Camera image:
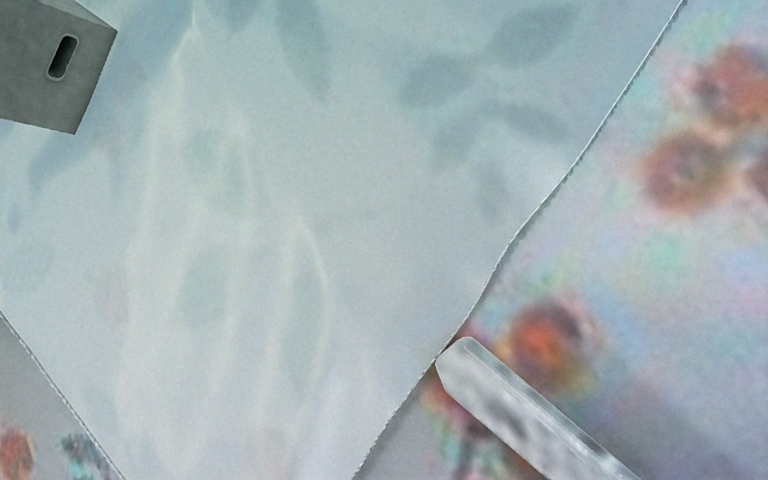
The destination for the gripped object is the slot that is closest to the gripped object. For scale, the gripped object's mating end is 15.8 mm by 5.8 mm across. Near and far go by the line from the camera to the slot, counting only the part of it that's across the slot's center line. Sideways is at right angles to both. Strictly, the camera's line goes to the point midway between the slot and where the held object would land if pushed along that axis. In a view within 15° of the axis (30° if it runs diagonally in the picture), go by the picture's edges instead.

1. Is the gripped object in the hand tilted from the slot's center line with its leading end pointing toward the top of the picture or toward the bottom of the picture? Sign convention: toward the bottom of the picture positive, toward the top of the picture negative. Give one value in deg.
-1
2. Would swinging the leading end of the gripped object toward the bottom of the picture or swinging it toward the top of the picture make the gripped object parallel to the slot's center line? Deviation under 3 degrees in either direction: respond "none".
none
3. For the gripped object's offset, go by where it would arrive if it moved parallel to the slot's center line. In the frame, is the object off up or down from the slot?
up
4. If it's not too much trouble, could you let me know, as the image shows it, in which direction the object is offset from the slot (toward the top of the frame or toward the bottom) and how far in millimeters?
Toward the top of the frame, 1.9 mm
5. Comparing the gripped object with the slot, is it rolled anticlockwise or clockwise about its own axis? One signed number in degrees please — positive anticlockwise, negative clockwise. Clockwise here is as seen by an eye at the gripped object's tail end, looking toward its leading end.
16
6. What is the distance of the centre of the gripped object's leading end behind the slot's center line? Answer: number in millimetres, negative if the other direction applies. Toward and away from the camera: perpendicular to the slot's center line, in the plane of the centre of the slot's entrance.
-1.9
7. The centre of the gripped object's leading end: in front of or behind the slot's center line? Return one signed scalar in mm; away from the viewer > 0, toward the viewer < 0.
-1.9
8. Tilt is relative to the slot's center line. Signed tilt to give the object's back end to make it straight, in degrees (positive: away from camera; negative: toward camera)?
-5°
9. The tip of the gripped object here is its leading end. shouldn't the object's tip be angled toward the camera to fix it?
no
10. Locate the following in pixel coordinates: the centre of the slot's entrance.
x=62, y=57
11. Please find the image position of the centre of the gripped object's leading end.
x=441, y=352
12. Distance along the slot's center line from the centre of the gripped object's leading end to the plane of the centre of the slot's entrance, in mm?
186.8 mm
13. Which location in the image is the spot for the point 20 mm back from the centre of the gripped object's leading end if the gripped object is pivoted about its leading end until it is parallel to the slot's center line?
x=503, y=401
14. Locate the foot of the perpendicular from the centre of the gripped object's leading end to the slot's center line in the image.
x=439, y=359
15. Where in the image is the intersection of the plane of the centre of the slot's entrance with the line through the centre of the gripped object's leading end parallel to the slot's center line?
x=62, y=50
